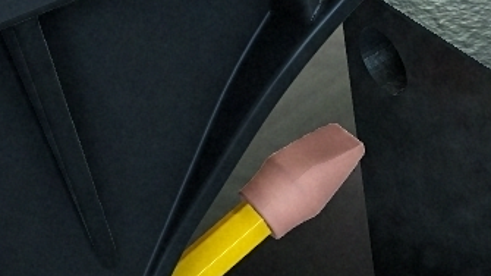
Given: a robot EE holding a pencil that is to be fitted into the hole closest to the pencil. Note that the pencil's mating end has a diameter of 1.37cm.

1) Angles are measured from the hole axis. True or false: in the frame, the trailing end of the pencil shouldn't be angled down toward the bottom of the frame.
True
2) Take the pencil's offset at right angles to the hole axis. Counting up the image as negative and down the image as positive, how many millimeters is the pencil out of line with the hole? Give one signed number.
+9.1 mm
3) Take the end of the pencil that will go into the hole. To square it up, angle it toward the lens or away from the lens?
Away from the lens
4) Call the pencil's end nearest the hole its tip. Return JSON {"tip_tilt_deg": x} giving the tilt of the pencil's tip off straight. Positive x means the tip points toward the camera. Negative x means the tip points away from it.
{"tip_tilt_deg": 7}
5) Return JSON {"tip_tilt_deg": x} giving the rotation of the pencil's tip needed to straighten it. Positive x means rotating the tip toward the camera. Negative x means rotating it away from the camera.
{"tip_tilt_deg": -7}
